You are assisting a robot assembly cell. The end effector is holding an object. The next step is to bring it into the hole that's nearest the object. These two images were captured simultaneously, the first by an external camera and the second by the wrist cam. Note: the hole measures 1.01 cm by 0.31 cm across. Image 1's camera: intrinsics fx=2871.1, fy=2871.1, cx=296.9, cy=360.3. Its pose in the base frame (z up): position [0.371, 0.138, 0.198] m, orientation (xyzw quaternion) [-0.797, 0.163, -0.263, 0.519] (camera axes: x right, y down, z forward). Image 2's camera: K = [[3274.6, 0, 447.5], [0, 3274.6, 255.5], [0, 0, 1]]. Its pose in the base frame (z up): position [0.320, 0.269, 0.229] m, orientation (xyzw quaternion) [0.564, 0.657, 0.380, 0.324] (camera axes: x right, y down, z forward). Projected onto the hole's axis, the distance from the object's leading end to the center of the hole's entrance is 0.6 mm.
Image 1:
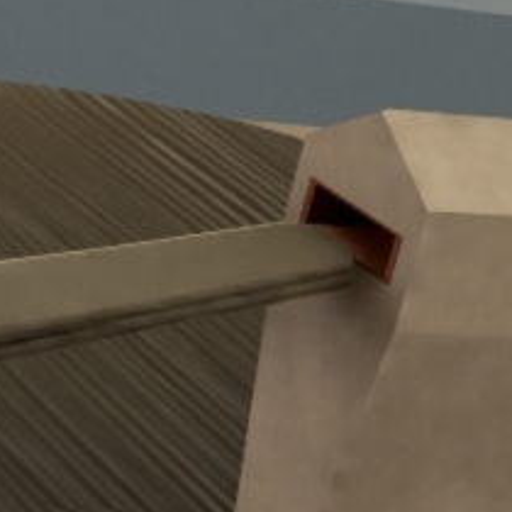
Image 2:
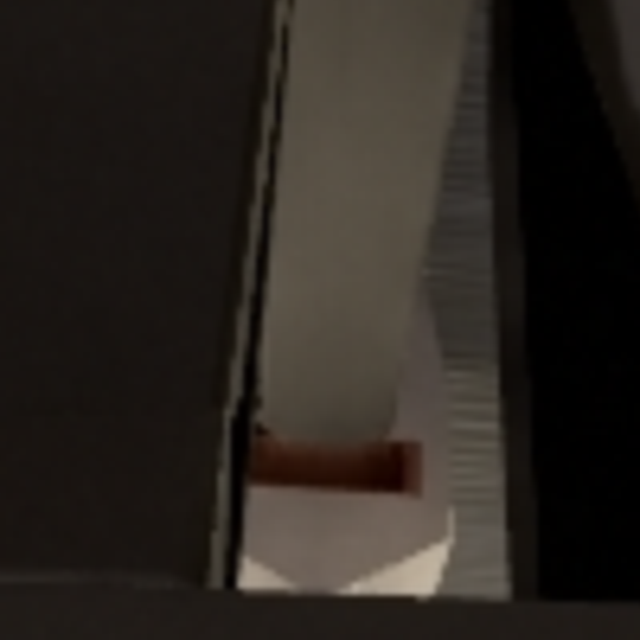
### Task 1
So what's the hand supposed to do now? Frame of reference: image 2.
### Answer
Swing the object's tail end 5 deg right and 8 deg towards the camera, pivoting on its leading end. Shift the object 2 mm towards the camera. Then push it straight in.
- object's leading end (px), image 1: (335, 251)
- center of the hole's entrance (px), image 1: (349, 230)
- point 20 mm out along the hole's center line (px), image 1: (106, 218)
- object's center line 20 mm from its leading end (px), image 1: (93, 293)
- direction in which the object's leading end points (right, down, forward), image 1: [0.81, -0.16, 0.57]
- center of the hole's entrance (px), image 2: (321, 462)
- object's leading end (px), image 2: (324, 431)
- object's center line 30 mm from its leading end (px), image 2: (361, 89)
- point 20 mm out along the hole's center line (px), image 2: (366, 297)
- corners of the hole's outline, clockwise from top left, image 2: (236, 432), (406, 444), (406, 491), (235, 481)
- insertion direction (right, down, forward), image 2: [-0.15, 0.50, 0.85]
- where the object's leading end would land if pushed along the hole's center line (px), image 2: (322, 436)
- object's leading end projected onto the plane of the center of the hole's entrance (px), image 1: (342, 252)
